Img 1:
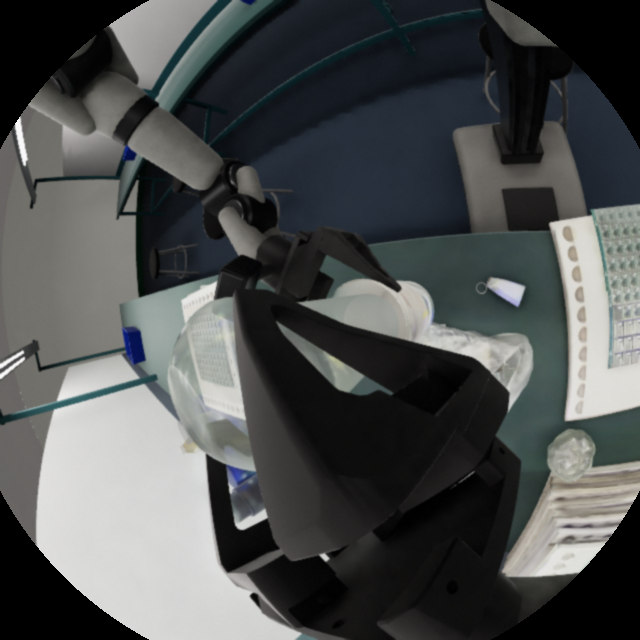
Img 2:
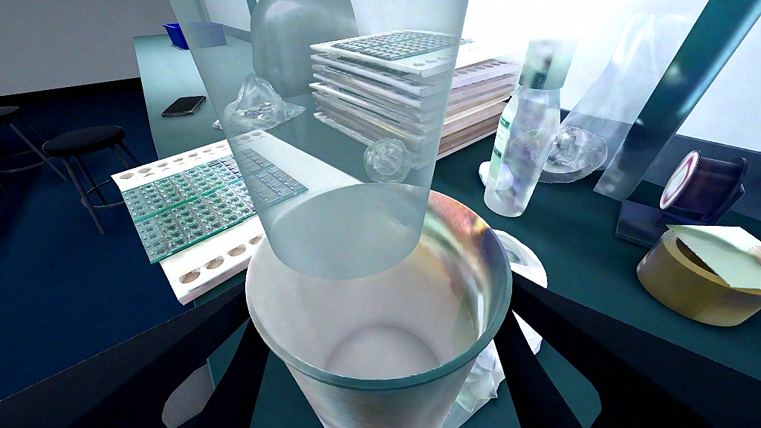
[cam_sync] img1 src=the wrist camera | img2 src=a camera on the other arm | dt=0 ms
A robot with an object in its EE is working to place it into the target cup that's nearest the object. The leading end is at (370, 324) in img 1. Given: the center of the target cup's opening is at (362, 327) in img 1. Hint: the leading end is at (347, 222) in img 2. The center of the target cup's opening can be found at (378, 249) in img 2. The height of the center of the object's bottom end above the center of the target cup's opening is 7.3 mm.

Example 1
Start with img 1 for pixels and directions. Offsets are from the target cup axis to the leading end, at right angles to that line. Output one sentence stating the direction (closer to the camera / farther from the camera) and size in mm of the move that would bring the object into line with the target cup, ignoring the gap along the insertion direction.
Move it 12.6 mm farther from the camera.
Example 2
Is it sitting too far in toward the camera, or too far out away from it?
Too far in toward the camera
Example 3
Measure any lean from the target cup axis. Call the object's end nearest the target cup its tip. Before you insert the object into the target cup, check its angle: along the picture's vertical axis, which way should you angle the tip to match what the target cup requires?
Down
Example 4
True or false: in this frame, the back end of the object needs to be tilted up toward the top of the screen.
True
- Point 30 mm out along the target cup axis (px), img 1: (344, 335)
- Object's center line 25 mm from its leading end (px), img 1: (356, 331)
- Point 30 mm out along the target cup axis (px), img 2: (375, 174)
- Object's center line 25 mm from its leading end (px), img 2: (341, 156)
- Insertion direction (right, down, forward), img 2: [0.03, 0.78, 0.62]
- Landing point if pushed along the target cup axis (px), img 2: (349, 237)
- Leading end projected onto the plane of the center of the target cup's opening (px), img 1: (373, 322)
